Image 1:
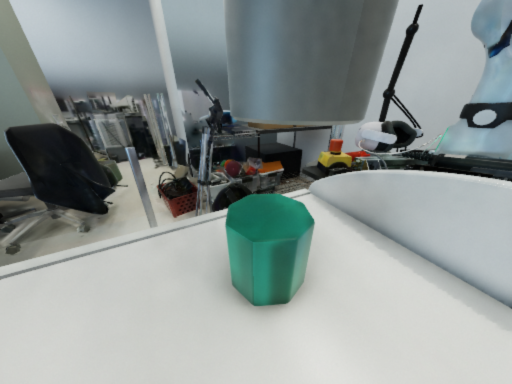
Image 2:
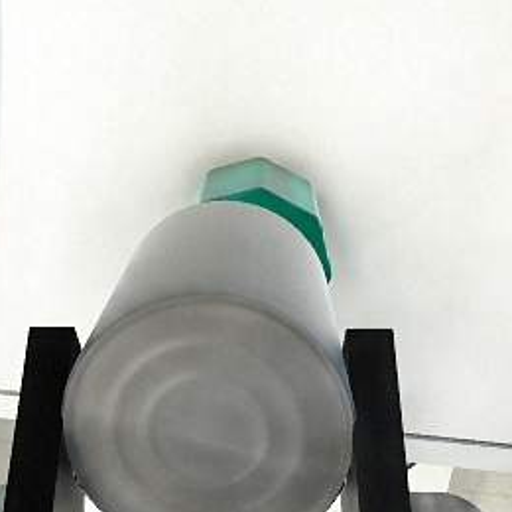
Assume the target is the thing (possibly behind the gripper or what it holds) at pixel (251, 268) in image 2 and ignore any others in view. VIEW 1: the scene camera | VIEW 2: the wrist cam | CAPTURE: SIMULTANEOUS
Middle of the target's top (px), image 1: (268, 211)
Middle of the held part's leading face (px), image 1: (292, 118)
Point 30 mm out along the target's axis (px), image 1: (270, 146)
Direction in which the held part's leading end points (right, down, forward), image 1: [-0.01, 0.88, 0.47]
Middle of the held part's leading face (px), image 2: (224, 301)
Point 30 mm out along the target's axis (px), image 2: (249, 310)
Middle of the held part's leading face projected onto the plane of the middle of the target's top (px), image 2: (230, 247)
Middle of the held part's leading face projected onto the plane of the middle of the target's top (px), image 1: (284, 213)

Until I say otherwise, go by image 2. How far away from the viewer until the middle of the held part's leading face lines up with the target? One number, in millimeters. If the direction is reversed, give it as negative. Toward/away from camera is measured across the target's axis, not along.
5.3

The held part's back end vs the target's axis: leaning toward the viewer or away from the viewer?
Toward

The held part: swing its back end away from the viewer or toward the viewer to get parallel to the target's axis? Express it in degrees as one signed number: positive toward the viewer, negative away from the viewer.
-2

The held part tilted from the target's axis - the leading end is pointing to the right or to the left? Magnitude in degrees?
0°
